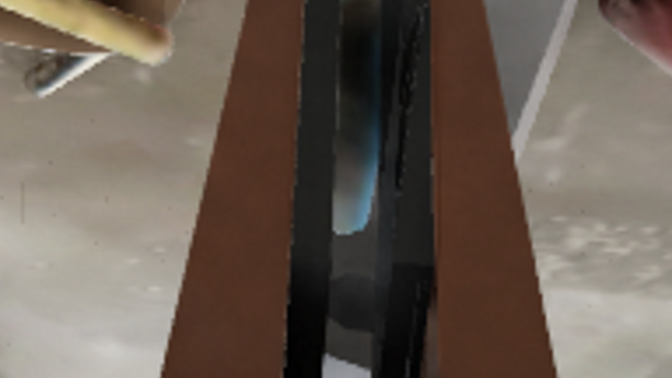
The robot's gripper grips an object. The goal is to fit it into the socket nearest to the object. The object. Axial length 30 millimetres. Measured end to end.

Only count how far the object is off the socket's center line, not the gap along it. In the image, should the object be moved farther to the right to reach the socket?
Yes
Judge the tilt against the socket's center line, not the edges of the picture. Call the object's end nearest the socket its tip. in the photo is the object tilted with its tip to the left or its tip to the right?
right
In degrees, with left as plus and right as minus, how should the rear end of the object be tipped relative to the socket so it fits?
-2°
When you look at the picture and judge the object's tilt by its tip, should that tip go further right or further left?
The tip should go further left.
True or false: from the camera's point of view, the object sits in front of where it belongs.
False
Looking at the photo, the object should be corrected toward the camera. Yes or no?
Yes
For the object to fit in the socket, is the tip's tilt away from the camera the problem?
No
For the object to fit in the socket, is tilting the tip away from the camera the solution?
Yes
